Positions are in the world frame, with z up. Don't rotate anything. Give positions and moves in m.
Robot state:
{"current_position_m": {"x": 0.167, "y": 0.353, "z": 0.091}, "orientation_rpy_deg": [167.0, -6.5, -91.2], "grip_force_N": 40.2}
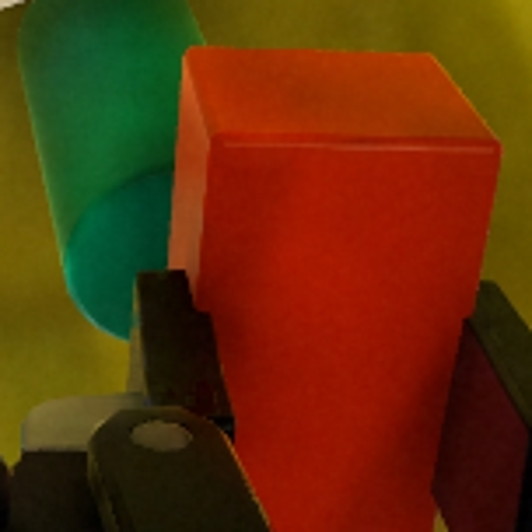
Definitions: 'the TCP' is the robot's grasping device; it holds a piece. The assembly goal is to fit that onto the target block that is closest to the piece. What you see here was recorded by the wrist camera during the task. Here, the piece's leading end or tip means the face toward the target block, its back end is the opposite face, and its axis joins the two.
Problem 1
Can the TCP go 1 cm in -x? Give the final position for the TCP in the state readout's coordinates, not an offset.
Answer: {"x": 0.157, "y": 0.353, "z": 0.091}
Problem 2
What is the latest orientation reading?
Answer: [167.0, -6.5, -91.2]
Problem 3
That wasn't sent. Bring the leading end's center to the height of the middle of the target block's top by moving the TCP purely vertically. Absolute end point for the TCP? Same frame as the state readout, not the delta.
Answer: {"x": 0.167, "y": 0.353, "z": 0.083}
